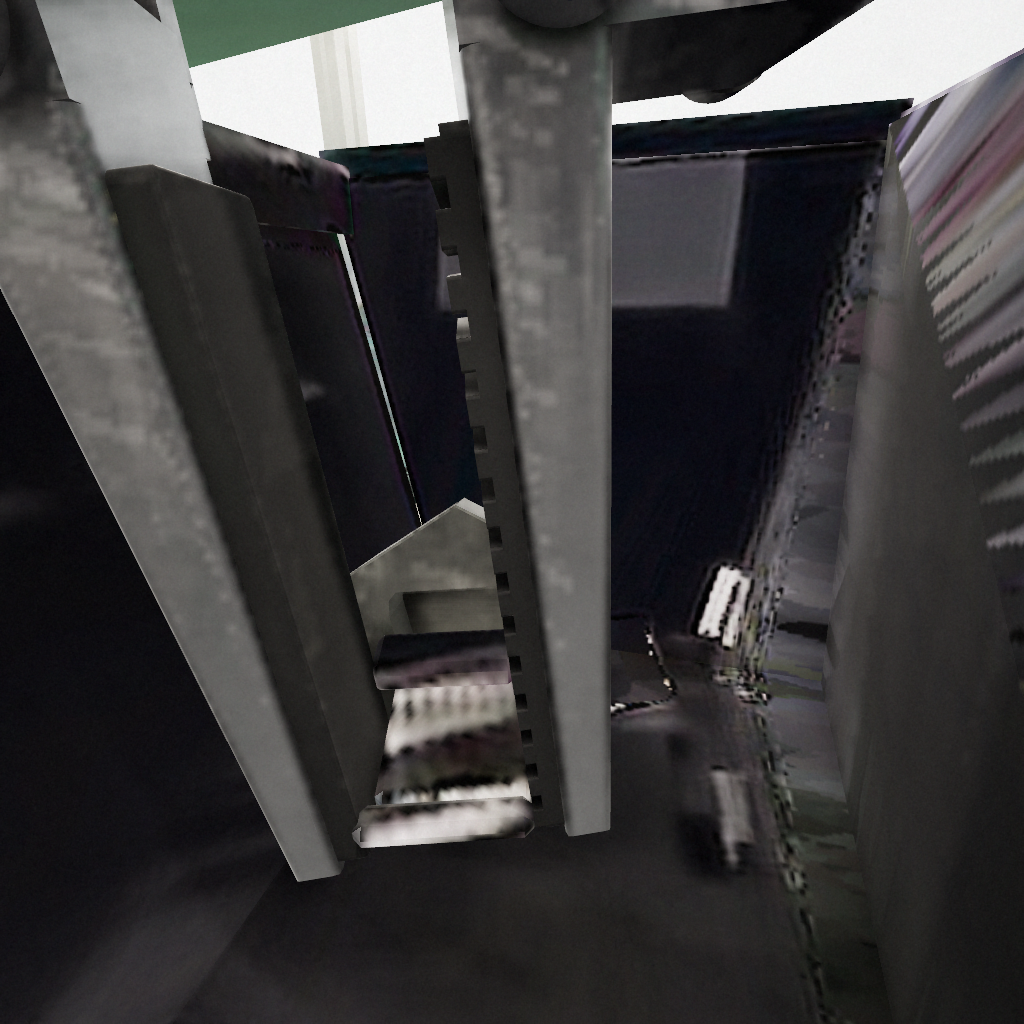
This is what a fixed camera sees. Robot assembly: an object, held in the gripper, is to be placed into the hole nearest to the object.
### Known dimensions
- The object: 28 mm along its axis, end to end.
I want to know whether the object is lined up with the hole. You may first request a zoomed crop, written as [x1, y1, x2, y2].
[220, 490, 700, 970]
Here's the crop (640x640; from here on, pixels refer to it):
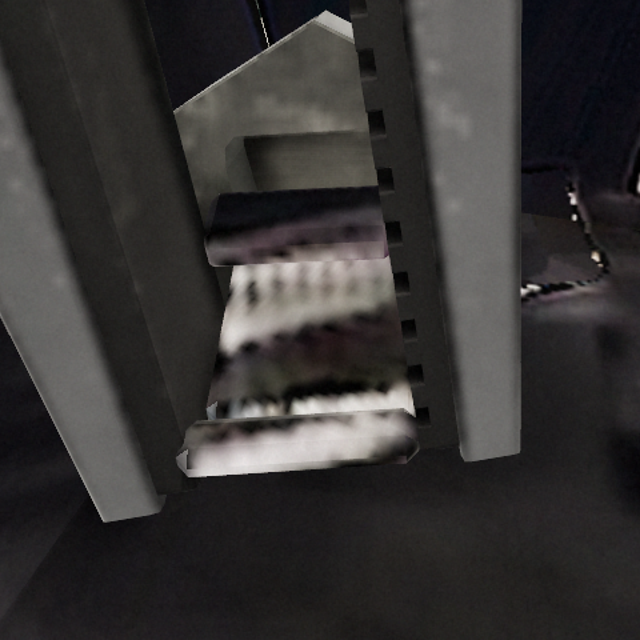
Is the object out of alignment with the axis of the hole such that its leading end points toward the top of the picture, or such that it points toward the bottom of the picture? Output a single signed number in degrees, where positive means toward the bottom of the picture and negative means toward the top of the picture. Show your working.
Leading end at (313, 224)
20 mm back along its center line: (301, 385)
If it were straight, that would be at (299, 298)
The difference has a component of 96.1 px toward the bottom of the picture
At about 12.0 px/mm, that's 96.1 / 12.0 = 8.0 mm
Its tail end leans asin(8.0 / 20) = 24° that way, so its leading end points toward the top of the picture
Final answer: -24
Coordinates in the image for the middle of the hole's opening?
(324, 194)
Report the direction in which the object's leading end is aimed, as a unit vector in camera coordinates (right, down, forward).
[-0.03, -0.45, 0.89]
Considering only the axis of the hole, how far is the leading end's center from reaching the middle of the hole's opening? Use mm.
Unclear when looking along the axis: probably 3 to 14 mm. A side view would help.
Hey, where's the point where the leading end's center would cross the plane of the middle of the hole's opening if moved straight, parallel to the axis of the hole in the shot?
(318, 194)
